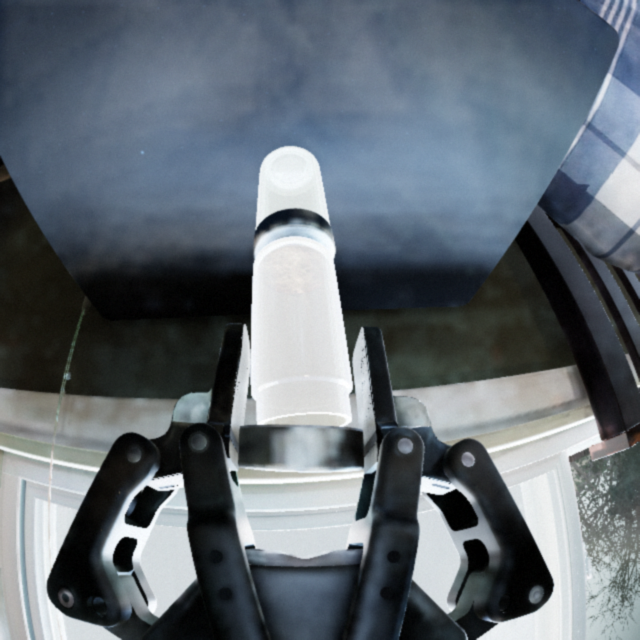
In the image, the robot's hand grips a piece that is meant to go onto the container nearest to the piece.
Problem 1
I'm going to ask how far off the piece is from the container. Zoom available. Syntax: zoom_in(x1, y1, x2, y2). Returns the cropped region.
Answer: zoom_in(170, 280, 430, 540)
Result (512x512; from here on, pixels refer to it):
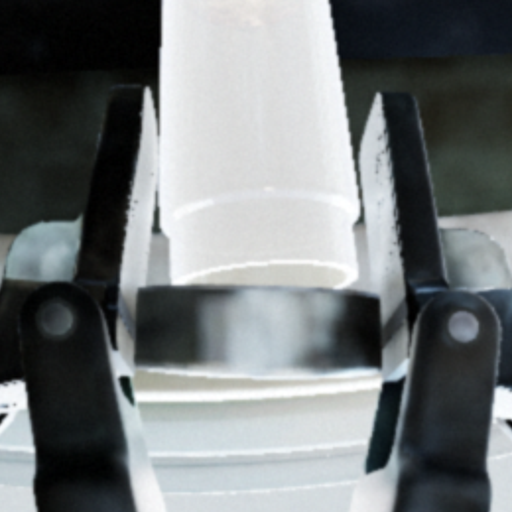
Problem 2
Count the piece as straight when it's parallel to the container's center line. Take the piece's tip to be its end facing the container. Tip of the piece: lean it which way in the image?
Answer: Left
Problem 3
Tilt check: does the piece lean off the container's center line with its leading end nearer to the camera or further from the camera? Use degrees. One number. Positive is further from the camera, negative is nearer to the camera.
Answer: -7.0
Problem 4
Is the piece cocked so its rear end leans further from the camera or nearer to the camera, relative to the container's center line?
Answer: Further
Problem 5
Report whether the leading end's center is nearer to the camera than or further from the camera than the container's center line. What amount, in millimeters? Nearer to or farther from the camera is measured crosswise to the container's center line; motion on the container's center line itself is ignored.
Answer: Nearer, 17 mm
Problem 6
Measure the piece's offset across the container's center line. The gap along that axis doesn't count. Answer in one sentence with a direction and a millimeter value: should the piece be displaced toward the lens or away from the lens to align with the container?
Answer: It should be displaced 17 mm away from the lens.
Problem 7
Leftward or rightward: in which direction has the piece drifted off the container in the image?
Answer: Leftward
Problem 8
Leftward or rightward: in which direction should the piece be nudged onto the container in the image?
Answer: Rightward
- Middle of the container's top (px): (265, 285)
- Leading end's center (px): (257, 298)
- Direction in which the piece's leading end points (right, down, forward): [0.01, -0.90, 0.43]
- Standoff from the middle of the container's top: 6 mm
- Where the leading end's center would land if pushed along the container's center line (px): (254, 265)
